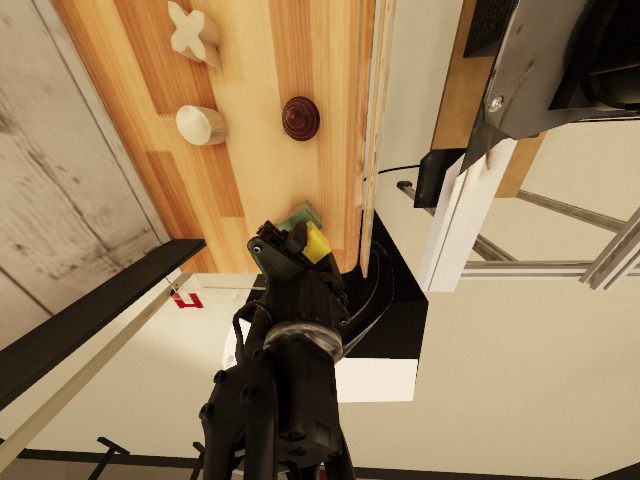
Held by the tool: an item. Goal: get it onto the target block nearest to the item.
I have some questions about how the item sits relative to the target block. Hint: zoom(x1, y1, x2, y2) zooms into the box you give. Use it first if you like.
zoom(220, 160, 370, 310)
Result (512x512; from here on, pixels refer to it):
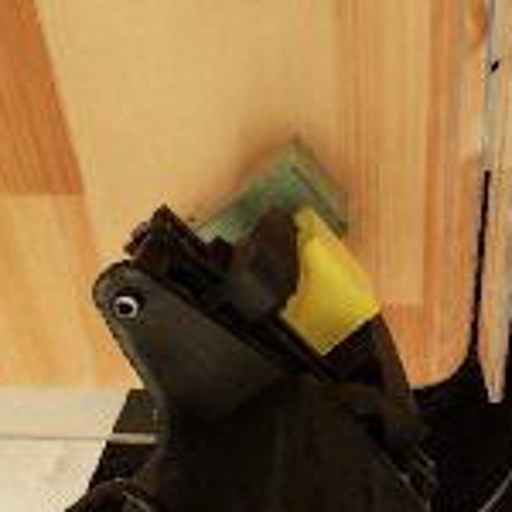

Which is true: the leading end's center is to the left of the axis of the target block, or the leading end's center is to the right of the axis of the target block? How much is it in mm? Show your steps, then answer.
Leading end at x=301, y=266, target block at x=244, y=251
Gap along the axis ≈ 3.6 mm
Pushed straight on, it lands at x=302, y=260
Its miss has a component of 57.8 px to the right
Scale that way ≈ 3.17 px/mm
Offset = 57.8 / 3.17 = 18.2 mm
Answer: right, 18.2 mm

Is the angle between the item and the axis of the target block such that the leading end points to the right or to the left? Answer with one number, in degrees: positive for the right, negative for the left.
-9

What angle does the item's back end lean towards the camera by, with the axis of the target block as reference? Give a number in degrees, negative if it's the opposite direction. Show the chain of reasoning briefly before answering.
Leading end at x=301, y=266
20 mm back along its center line: x=308, y=293
If it were straight, that would be at x=294, y=300
The difference has a component of 9.9 px nearer to the camera
At about 2.96 px/mm, that's 9.9 / 2.96 = 3.3 mm
Its back end leans asin(3.3 / 20) = 9° that way, so its leading end points further from the camera
Answer: 9

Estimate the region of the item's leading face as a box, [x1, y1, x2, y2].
[234, 203, 365, 325]

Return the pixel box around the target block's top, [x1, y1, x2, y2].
[144, 160, 350, 330]

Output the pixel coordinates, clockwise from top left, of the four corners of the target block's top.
x=144, y=269, x=289, y=160, x=350, y=232, x=206, y=330

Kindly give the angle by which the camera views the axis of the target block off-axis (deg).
30°

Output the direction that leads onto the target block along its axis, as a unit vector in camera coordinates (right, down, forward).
[0.04, -0.50, 0.87]

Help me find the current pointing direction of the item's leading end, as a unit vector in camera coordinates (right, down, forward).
[-0.15, -0.39, 0.91]
